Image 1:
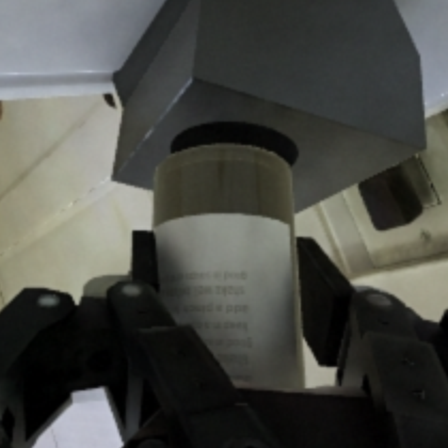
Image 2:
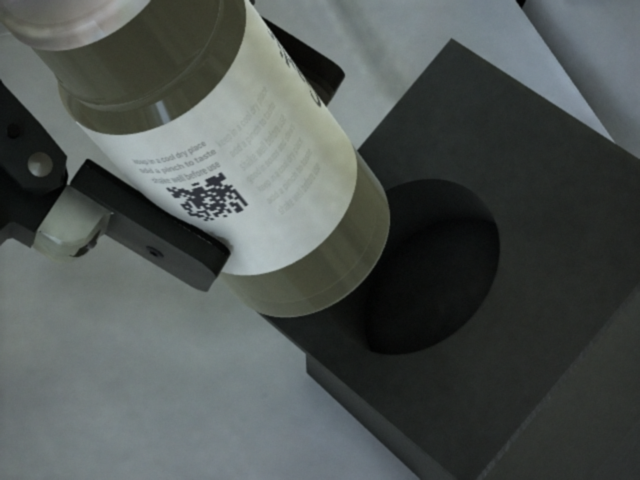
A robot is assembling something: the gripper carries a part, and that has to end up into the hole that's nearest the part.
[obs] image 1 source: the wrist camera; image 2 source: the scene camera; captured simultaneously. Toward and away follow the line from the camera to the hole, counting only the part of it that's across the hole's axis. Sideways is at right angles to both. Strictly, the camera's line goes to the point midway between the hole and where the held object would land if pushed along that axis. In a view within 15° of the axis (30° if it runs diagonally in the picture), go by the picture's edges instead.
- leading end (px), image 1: (220, 170)
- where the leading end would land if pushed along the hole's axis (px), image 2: (339, 269)

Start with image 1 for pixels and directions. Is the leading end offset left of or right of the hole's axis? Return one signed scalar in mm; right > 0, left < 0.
-3.5

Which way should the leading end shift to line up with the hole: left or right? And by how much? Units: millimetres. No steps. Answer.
right, 3.5 mm
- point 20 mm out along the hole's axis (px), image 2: (373, 228)
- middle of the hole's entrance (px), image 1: (232, 153)
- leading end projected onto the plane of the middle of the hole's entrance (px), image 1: (224, 127)
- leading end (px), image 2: (308, 240)
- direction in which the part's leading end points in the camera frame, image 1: [0.05, -0.94, 0.35]

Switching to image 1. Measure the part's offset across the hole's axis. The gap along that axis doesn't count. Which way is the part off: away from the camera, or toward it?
toward

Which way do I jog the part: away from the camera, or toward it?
away

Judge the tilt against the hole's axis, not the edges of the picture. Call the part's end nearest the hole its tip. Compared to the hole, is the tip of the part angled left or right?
Left.

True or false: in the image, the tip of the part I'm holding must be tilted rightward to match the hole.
True
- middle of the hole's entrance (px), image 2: (410, 265)
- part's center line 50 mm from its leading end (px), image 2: (214, 124)

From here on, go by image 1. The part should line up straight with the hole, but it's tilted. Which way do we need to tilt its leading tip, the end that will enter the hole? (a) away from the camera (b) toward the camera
a

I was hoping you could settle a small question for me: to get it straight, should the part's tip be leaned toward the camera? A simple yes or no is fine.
No
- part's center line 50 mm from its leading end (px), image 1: (223, 328)
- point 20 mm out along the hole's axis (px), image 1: (228, 204)

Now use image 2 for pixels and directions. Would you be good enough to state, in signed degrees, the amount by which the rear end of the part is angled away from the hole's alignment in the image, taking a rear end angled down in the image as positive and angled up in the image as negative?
-6°
